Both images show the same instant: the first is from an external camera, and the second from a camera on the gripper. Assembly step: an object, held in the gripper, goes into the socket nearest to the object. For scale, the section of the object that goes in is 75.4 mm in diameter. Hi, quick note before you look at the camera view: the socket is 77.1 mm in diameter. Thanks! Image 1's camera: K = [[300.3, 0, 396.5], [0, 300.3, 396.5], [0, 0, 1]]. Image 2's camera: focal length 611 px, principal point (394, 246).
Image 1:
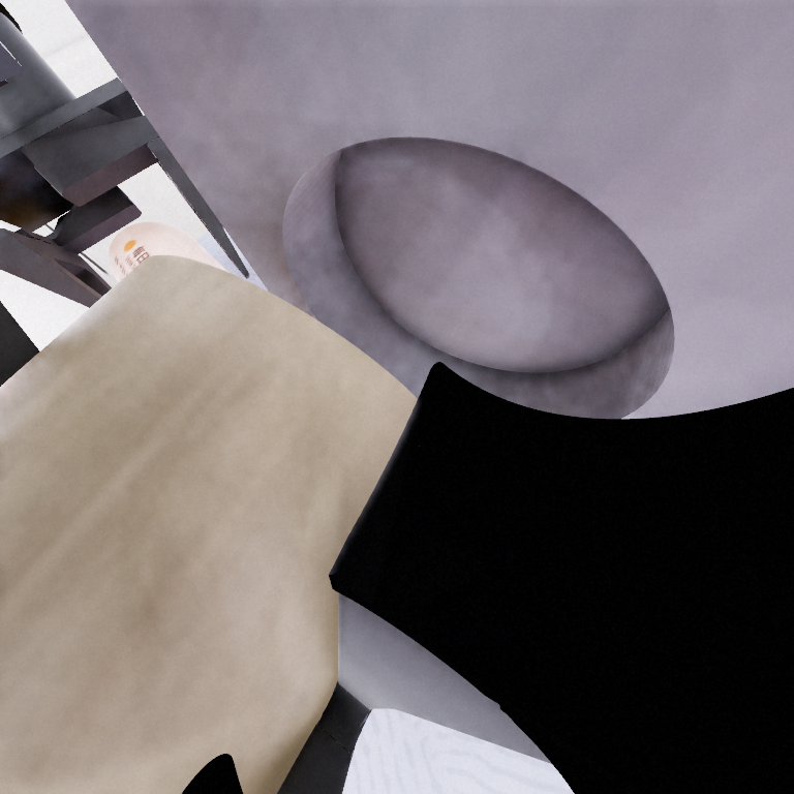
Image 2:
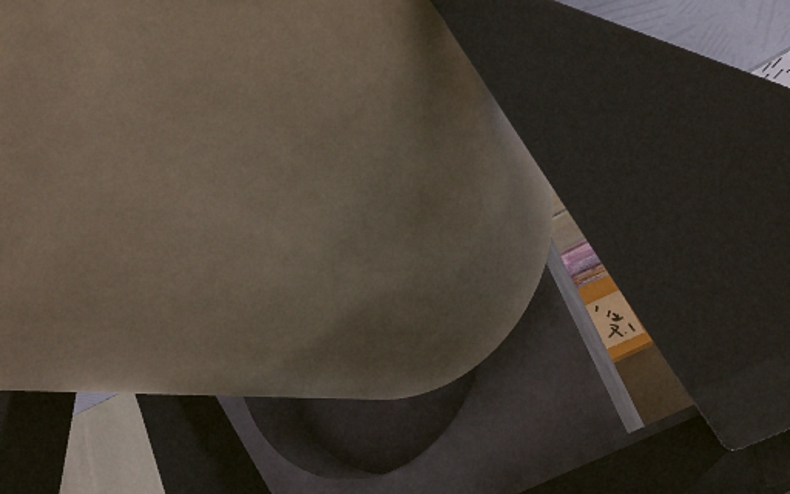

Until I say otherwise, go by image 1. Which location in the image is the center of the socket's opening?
(439, 344)

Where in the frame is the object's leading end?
(309, 379)

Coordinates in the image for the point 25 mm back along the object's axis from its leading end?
(248, 469)

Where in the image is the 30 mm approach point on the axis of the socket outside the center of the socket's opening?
(375, 467)

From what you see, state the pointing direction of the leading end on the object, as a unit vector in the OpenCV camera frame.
[0.46, -0.83, 0.32]

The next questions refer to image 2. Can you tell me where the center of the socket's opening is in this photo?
(346, 322)

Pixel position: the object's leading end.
(390, 229)

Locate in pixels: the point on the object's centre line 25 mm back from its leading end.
(324, 194)

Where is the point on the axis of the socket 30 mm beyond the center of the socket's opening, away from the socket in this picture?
(268, 302)

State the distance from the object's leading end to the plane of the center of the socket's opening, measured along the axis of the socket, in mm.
17.4

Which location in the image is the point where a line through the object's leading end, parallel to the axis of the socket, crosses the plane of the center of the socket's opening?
(425, 248)

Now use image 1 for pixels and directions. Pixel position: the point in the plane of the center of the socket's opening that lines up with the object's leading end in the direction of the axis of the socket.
(344, 327)

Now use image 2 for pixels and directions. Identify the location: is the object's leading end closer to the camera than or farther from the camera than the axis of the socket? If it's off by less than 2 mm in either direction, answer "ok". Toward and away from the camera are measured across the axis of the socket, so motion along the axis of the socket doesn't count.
Closer

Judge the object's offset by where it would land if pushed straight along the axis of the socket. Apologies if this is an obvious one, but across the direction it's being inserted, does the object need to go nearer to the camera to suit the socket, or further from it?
further

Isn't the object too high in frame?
Yes

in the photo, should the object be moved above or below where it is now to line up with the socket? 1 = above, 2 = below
2

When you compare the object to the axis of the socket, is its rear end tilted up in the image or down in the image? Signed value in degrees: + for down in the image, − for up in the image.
0

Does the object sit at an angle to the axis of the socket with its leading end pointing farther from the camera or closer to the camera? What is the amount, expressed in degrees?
1° farther

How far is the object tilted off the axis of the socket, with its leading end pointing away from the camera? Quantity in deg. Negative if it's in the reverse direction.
1

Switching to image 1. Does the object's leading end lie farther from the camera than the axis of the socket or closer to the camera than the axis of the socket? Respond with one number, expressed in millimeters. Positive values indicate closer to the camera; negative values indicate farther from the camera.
-18.7

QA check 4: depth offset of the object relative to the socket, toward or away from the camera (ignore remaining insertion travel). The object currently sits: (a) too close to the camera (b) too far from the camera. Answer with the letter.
b

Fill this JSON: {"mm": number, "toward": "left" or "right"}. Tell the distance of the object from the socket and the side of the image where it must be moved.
{"mm": 21.8, "toward": "right"}

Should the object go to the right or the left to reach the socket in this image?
The right
